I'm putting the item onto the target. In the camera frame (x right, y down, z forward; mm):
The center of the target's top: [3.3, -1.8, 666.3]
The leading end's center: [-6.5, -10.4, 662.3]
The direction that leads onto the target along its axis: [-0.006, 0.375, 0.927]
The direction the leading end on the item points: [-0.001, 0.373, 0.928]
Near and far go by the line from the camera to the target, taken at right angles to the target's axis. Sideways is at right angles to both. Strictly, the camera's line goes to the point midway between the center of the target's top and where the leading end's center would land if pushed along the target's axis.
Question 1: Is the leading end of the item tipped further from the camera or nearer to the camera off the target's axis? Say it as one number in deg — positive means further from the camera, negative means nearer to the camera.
0.1
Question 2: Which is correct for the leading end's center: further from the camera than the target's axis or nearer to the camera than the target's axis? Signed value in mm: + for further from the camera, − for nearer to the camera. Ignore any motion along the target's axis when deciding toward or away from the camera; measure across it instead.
6
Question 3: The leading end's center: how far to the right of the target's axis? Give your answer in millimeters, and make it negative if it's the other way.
-10
